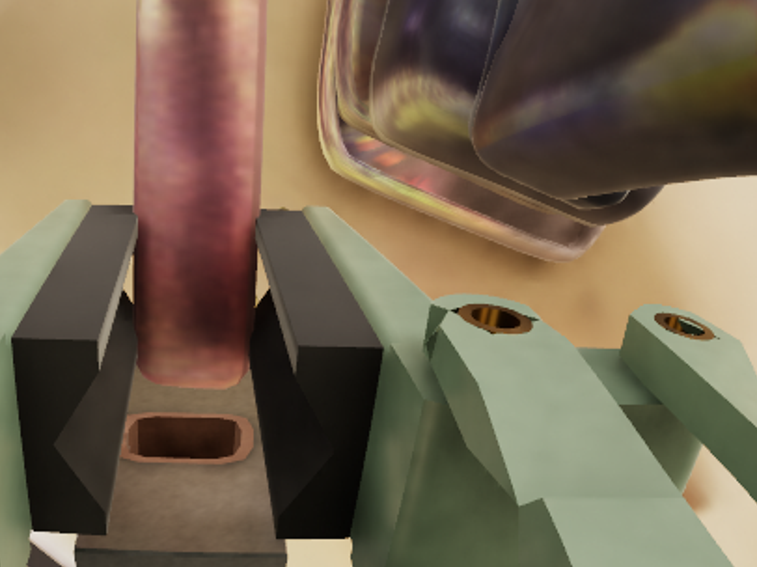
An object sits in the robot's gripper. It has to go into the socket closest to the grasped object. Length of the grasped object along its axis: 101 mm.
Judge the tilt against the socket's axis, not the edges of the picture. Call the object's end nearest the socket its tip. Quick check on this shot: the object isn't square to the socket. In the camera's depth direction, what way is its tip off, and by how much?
Toward the camera, 13.6°
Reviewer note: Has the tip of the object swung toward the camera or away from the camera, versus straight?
The tip has swung 13.6° toward the camera.
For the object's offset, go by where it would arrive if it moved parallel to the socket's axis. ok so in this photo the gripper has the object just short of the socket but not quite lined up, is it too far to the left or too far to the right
too far to the right
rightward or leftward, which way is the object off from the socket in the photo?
rightward
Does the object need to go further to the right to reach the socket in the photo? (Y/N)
N
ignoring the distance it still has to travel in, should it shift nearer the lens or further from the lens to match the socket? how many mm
further from the lens, 9.4 mm
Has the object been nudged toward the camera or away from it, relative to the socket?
Toward it
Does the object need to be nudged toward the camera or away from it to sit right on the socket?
Away from it
